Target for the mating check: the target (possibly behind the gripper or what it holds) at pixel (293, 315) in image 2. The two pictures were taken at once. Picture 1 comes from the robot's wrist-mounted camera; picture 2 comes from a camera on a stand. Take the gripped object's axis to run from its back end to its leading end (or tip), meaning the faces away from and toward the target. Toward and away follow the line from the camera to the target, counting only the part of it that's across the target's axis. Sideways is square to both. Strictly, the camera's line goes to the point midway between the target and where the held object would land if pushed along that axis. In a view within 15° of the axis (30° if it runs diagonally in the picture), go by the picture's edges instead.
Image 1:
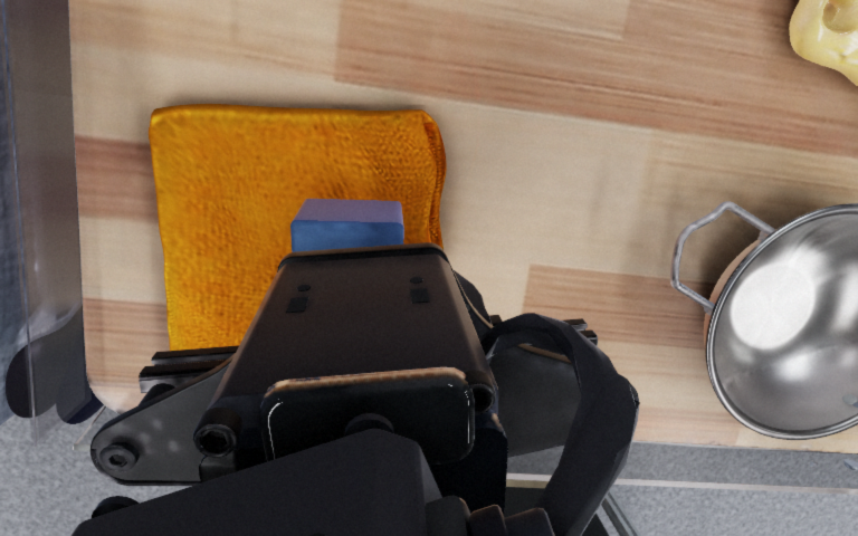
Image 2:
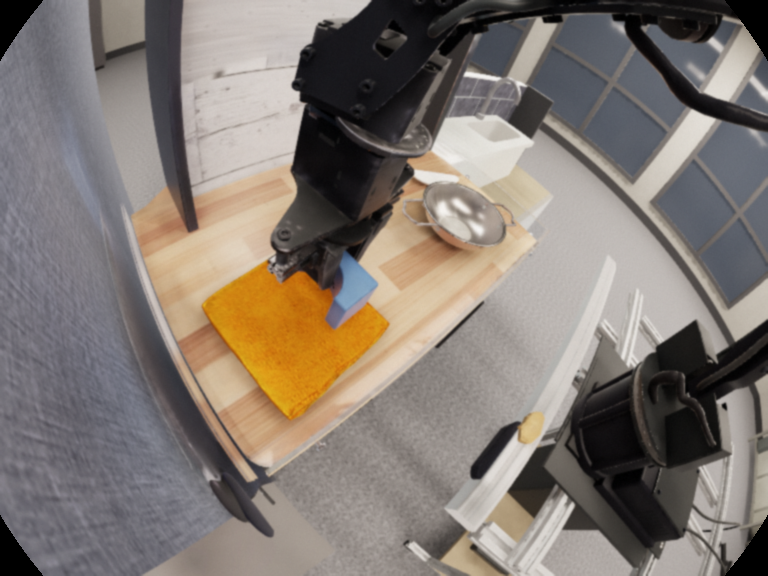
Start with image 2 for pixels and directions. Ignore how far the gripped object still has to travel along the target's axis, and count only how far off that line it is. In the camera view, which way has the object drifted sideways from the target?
To the right
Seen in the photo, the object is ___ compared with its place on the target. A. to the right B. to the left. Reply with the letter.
A
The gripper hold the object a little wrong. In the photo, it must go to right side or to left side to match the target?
Left side
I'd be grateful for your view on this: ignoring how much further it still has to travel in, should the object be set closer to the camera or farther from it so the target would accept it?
closer
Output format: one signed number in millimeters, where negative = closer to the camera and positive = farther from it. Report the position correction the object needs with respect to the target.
-12.0
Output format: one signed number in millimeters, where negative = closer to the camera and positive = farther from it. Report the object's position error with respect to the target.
12.0
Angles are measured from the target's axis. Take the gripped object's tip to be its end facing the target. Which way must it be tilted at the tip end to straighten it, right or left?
right
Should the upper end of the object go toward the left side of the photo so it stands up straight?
Yes
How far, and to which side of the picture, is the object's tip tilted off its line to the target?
4° to the left
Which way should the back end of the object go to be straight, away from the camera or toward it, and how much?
Away from the camera, 3 degrees.
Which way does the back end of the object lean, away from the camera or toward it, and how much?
Toward the camera, 3 degrees.
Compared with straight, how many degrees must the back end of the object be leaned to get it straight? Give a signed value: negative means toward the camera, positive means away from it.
+3°
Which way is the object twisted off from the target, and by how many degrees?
Clockwise, 2°
